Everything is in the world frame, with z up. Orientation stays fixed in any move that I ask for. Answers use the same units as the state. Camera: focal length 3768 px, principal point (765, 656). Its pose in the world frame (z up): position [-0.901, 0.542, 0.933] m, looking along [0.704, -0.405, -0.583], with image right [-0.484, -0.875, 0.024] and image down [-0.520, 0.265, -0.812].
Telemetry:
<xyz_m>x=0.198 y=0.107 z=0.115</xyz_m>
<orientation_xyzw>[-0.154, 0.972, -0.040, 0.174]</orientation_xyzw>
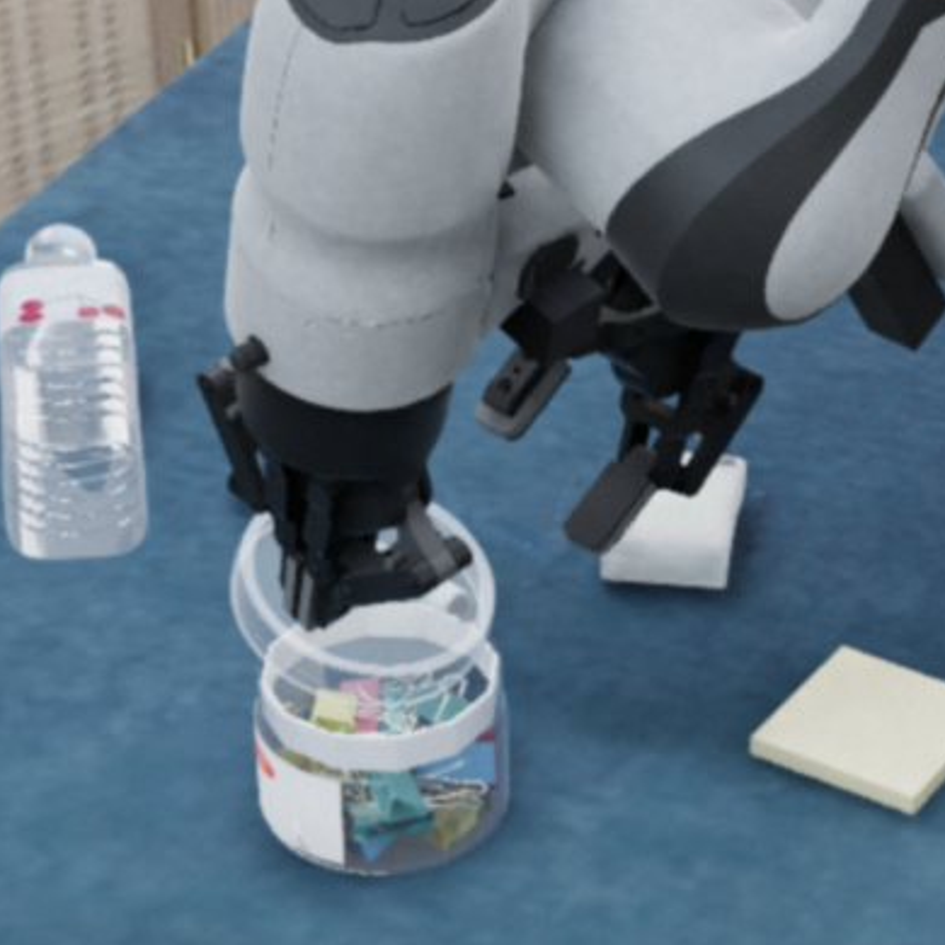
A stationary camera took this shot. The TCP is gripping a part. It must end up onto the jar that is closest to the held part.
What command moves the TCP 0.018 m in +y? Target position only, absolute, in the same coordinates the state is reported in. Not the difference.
x=0.198 y=0.125 z=0.115
